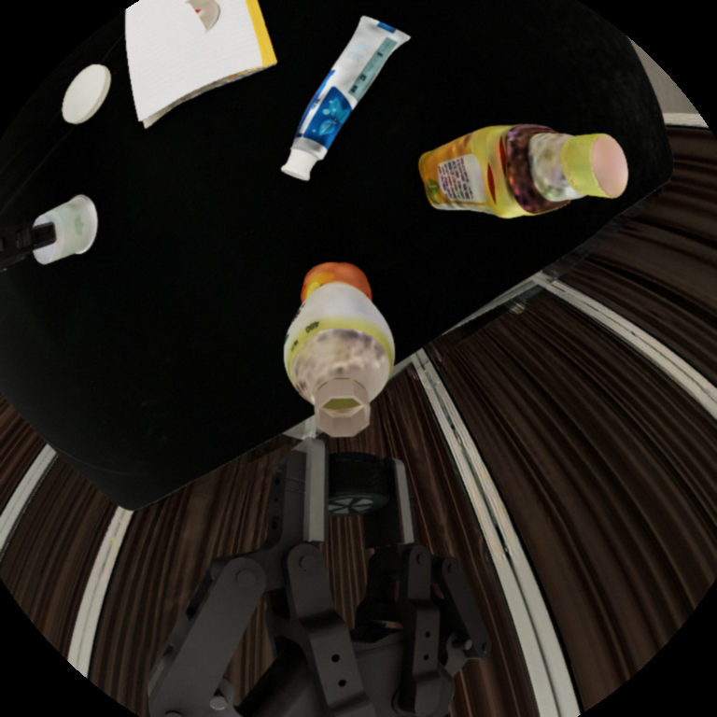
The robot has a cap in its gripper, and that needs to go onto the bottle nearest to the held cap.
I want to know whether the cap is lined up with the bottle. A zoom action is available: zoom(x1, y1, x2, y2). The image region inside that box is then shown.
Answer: zoom(250, 390, 420, 560)
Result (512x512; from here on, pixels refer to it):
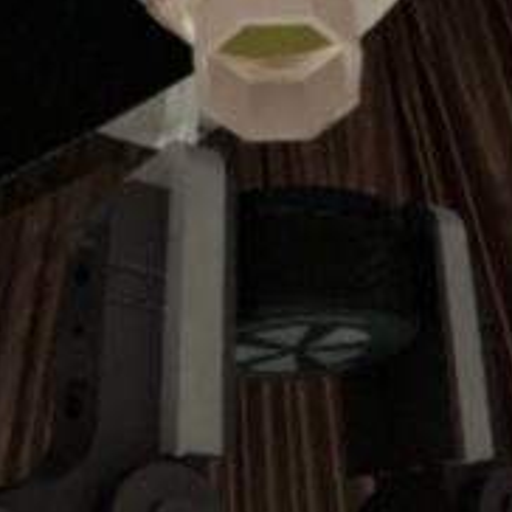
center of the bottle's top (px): (277,82)
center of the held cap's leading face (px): (284,239)
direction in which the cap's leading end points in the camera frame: [-0.12, -0.68, 0.73]
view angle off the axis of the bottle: 41.7 deg
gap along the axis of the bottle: 0.0209 m
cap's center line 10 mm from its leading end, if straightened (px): (289,299)
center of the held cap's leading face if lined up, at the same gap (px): (284,190)
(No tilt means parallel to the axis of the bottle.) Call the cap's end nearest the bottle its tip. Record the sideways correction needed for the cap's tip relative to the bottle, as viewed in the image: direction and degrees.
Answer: Right, 1.7°
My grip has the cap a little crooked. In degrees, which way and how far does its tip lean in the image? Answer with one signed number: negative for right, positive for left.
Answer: 1.7°
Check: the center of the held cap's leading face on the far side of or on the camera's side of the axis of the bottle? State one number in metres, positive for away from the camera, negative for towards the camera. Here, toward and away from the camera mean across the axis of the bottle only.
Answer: 0.0103
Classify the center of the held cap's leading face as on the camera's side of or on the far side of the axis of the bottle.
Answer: far side
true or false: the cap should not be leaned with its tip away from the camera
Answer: false
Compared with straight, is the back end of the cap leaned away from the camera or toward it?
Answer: Away from the camera
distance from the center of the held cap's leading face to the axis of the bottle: 0.0103 m
